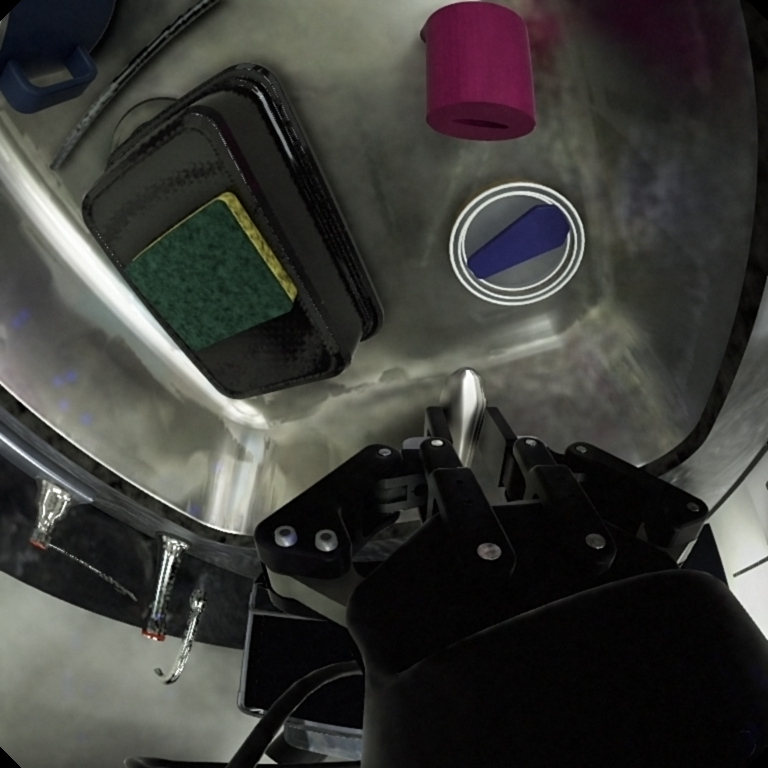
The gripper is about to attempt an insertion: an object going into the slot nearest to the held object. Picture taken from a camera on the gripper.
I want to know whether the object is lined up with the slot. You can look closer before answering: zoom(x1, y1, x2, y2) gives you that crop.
zoom(260, 0, 710, 450)
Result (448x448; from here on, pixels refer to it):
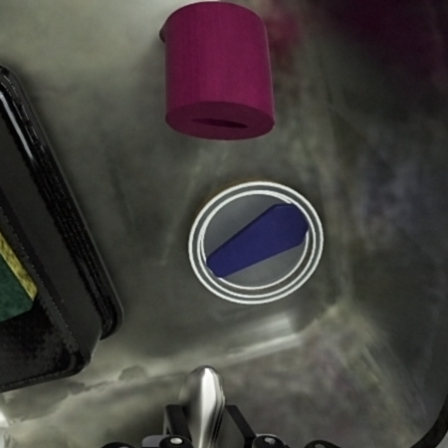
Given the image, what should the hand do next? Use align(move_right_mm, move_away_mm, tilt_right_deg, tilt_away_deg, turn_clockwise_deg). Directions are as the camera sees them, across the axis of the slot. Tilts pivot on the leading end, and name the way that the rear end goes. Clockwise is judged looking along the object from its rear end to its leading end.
align(2.1, -5.0, 1, 2, 0)
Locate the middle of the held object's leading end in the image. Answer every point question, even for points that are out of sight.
(206, 366)
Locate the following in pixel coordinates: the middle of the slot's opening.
(220, 123)
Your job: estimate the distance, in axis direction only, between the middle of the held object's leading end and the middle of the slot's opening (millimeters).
107.0
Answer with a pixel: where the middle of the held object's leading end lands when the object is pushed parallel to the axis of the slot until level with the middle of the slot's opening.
(215, 127)
